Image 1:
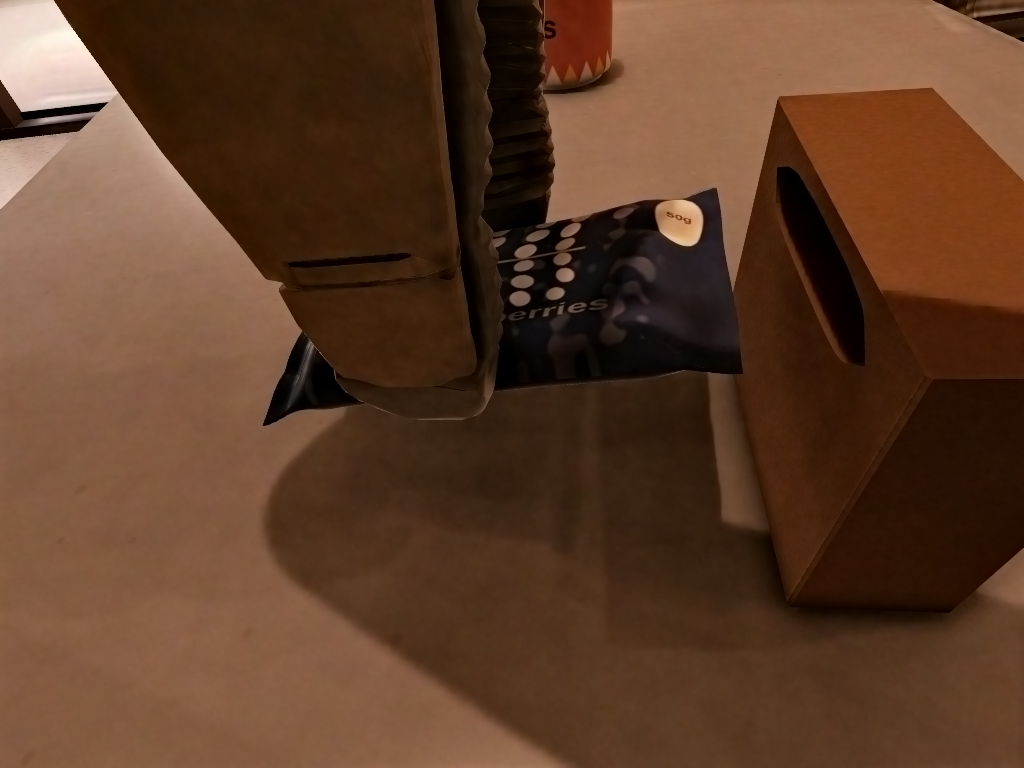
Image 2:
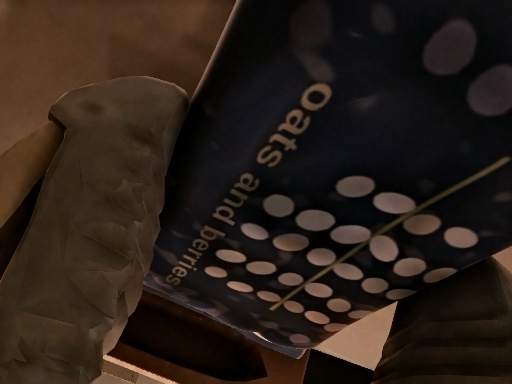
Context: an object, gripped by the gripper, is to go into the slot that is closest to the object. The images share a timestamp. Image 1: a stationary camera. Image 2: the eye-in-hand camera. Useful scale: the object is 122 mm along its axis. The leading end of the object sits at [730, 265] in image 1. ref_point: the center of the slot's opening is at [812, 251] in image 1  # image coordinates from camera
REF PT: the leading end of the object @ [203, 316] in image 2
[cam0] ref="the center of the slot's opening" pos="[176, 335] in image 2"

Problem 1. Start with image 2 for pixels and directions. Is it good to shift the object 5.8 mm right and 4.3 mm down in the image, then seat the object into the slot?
No. That move goes the wrong way. Swing the object's back end 8.5 degrees left and 10.2 degrees down in the image, pivoting on its leading end. Move the object 5.8 mm left and 4.3 mm down in the image. Then guide it straight in.
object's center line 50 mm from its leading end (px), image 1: [520, 295]
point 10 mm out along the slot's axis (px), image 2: [180, 332]
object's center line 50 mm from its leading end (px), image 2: [285, 243]
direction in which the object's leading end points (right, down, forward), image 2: [-0.45, 0.54, 0.71]
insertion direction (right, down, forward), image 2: [-0.31, 0.41, 0.86]
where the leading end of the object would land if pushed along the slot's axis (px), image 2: [194, 322]
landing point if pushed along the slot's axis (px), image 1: [800, 263]

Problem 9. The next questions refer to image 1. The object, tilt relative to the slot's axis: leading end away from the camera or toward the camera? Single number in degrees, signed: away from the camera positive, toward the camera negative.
-11.3

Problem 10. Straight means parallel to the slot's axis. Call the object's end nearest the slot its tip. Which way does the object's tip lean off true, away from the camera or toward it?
Toward
